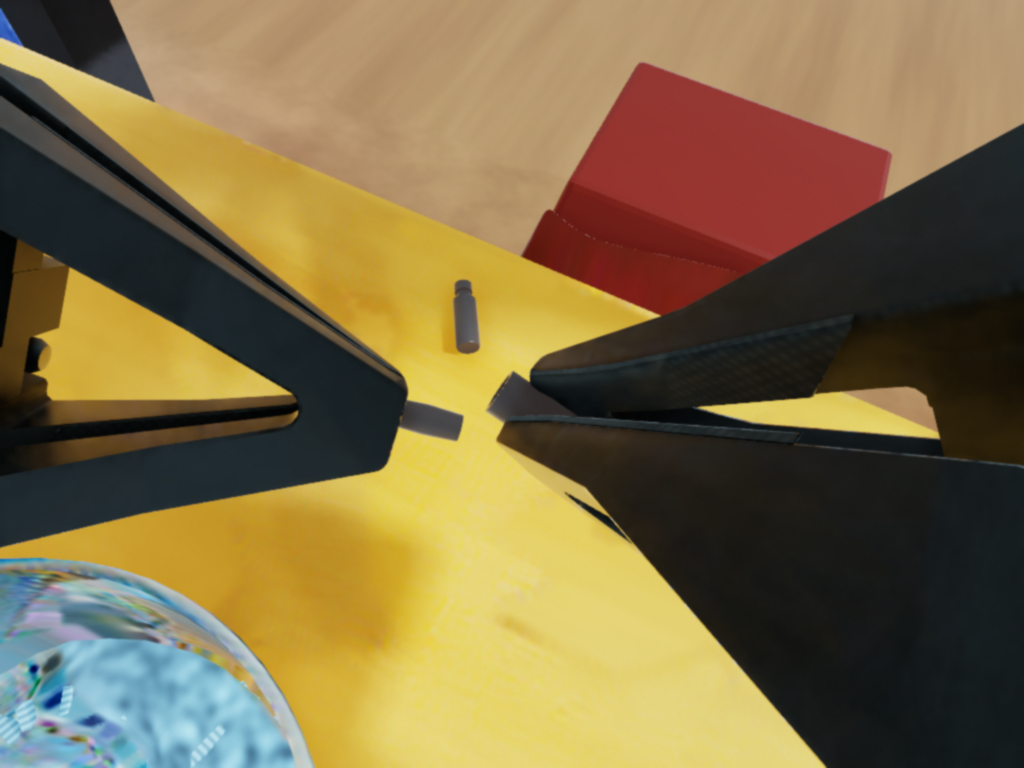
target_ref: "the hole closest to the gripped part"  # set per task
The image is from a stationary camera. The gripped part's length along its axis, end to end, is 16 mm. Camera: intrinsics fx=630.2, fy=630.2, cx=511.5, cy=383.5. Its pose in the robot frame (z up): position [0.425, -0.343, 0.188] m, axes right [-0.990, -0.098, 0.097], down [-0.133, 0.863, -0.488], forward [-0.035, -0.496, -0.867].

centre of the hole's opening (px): x=499, y=390
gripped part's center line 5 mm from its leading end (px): x=430, y=420
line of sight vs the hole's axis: 86°
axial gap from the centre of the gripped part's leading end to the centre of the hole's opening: 0.0021 m
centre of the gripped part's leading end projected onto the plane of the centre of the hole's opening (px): x=470, y=435
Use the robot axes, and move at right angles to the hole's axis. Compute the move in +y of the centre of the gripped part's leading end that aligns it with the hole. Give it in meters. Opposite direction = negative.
-0.0079
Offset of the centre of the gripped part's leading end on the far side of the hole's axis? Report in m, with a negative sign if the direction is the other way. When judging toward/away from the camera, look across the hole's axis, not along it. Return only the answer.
-0.0017
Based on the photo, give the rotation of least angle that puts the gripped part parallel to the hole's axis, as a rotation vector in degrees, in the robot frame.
[3, -6, -18]
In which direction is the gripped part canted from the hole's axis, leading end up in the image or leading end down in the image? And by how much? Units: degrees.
19° up
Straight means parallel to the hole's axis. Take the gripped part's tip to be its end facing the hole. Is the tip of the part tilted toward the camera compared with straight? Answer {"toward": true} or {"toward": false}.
{"toward": false}
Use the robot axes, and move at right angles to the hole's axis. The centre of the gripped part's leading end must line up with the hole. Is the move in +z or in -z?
+z
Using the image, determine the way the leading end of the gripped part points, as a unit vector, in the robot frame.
[-0.98, 0.04, -0.18]
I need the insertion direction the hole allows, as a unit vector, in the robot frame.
[-0.90, 0.36, -0.26]
